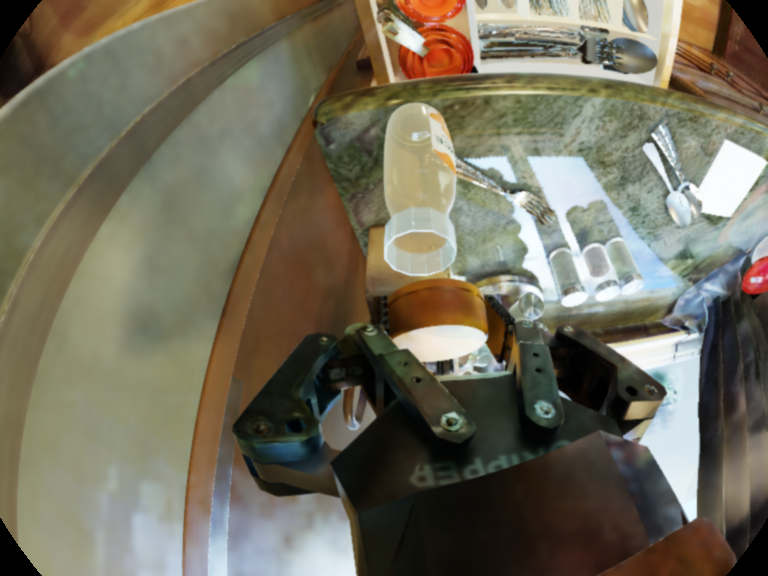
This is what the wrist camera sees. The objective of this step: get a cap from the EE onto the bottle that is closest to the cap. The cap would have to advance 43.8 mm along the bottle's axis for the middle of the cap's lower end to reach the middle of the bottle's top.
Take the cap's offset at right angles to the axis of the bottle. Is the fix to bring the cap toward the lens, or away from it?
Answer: Away from the lens, 10.9 mm.
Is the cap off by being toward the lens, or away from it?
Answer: Toward the lens, 10.9 mm.
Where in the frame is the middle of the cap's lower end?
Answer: (434, 305)
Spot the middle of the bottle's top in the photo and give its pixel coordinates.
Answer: (420, 254)
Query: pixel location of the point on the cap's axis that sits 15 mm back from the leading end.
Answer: (436, 330)
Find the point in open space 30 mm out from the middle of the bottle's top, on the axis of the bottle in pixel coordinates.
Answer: (421, 294)
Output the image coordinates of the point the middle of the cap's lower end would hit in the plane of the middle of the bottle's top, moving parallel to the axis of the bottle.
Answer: (430, 243)
